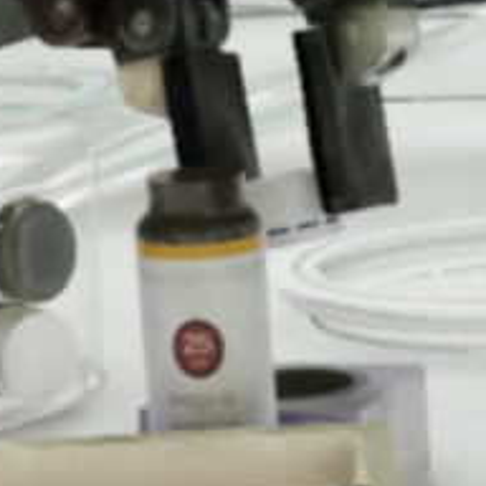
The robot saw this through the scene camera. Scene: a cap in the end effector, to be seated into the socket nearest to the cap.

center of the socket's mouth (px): (292, 383)
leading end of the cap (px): (294, 242)
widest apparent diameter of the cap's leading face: 103 px
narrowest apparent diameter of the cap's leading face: 7 px
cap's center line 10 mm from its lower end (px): (284, 192)
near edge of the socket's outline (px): (293, 398)
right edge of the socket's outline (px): (354, 379)
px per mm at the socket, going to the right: 5.0
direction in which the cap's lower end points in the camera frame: [0.21, 0.97, 0.11]
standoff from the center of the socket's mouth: 28.6 mm
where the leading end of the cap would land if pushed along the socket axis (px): (303, 381)
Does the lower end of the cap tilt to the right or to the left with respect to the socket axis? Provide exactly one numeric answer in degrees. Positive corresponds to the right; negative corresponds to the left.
+8
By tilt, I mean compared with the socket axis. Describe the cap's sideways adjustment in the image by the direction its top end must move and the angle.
Right, 8°
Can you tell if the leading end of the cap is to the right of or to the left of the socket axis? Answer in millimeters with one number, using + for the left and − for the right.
-2.2
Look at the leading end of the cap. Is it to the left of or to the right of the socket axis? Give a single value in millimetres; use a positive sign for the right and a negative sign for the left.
+2.2
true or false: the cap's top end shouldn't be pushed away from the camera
true
